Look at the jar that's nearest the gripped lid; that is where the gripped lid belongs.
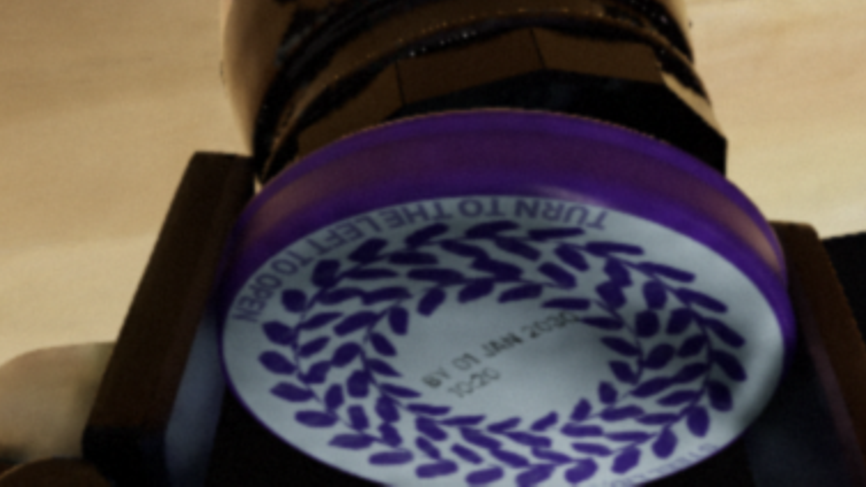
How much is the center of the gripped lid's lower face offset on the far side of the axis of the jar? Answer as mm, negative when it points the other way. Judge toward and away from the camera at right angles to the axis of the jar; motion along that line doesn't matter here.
-0.5

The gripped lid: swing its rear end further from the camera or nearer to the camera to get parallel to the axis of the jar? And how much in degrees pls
5° further

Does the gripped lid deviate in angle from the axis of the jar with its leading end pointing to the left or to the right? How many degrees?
13° right

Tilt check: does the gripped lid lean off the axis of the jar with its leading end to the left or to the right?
Right

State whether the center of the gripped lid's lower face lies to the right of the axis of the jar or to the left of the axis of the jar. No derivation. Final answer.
Left

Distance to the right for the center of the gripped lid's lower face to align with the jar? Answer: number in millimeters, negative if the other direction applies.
2.7
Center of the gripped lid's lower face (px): (502, 302)
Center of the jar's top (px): (509, 237)
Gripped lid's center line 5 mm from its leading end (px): (502, 340)
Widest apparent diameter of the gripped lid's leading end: 560 px
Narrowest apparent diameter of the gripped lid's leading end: 331 px
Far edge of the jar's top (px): (536, 348)
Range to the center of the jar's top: 12.2 cm
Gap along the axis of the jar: 8.7 mm
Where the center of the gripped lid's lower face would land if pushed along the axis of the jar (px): (487, 241)
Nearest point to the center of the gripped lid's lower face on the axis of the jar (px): (525, 298)
